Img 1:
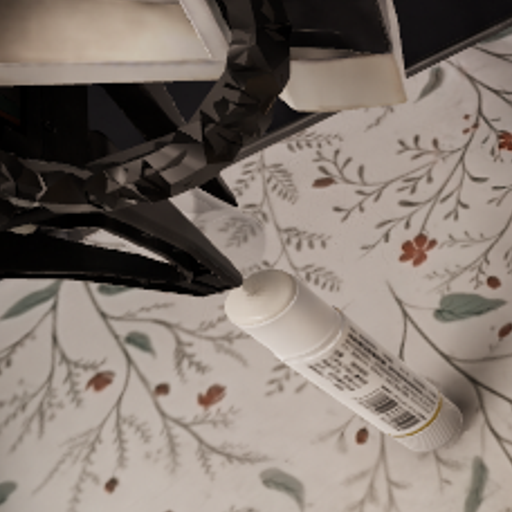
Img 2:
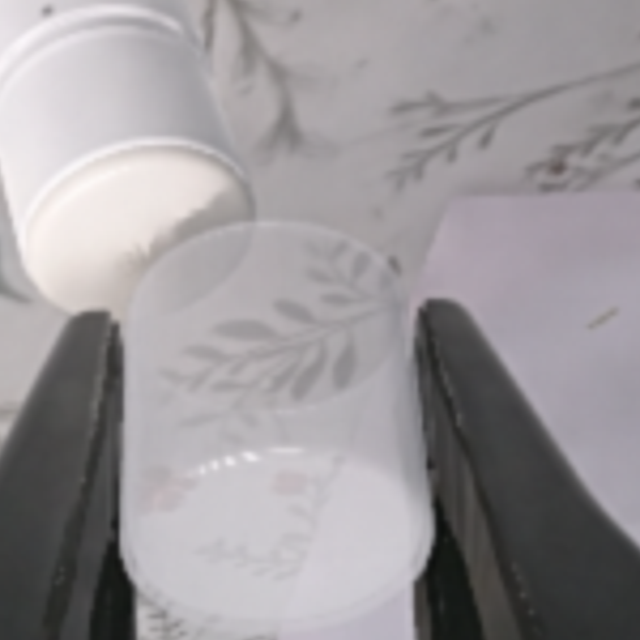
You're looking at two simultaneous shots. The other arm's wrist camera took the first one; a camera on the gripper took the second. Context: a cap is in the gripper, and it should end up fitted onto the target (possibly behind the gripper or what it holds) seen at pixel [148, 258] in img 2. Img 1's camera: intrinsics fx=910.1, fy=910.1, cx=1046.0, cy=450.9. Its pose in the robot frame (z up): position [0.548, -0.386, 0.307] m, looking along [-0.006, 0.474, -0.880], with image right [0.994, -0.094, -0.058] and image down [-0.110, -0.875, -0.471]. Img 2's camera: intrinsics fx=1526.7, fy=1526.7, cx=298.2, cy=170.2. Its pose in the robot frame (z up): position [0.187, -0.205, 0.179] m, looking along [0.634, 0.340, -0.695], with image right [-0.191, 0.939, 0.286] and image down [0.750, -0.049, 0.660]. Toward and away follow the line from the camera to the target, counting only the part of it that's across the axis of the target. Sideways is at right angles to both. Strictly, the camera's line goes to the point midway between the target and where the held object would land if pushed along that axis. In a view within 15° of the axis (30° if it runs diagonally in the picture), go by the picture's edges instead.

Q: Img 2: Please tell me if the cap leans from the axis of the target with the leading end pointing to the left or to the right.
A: right
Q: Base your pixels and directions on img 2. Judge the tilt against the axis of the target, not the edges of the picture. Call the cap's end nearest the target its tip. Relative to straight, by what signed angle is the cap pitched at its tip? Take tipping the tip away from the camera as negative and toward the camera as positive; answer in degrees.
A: -5°
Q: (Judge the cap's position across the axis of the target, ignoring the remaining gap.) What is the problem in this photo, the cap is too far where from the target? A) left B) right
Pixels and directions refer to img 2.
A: B
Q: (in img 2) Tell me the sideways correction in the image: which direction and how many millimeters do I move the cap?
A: Left, 8.7 mm
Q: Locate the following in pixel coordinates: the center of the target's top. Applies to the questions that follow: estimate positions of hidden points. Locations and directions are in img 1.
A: (253,291)
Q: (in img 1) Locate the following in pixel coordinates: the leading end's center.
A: (228,250)
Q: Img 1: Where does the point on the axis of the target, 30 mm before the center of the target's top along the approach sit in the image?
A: (172,230)
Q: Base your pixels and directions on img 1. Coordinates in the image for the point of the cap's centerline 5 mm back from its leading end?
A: (214,243)
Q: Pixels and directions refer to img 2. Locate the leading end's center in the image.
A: (268,322)
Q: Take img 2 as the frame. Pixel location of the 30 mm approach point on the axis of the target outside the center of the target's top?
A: (228,513)
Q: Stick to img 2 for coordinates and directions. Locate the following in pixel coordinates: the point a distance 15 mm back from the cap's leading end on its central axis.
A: (273,451)
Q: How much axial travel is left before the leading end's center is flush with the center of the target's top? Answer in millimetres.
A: 11.1 mm
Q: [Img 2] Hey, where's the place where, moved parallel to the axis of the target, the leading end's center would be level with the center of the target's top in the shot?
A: (237,239)
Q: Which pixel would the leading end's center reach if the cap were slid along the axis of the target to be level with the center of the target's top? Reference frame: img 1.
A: (256,271)
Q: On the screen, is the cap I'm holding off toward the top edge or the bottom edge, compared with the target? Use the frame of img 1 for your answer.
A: top
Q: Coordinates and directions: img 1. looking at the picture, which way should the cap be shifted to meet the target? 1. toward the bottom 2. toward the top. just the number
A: 1
